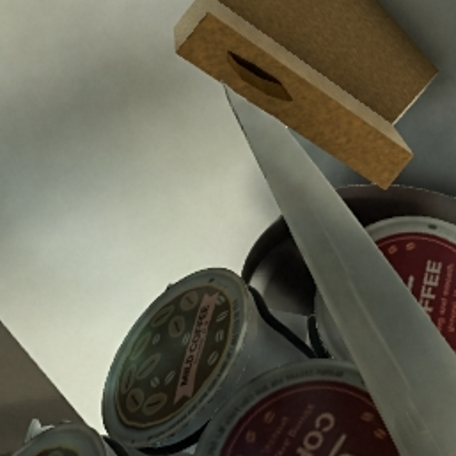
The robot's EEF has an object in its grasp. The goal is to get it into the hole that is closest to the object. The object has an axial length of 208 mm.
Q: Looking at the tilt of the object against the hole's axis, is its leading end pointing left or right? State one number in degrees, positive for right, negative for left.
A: -4
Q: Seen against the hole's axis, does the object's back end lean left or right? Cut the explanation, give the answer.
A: Right
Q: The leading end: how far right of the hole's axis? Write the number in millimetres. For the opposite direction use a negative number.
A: -2.9
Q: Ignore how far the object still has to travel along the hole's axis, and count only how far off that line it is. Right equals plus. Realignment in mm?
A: 2.9 mm
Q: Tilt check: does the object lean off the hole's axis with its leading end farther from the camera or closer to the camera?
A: Closer
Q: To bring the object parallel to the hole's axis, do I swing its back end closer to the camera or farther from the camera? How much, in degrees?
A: Closer, 4°
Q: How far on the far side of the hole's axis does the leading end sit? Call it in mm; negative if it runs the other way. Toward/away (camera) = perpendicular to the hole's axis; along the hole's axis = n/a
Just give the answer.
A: -2.4
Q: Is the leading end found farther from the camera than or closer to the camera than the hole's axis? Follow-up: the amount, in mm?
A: Closer, 2.4 mm
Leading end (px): (252, 104)
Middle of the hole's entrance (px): (258, 78)
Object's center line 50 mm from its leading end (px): (313, 214)
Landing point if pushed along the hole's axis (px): (242, 72)
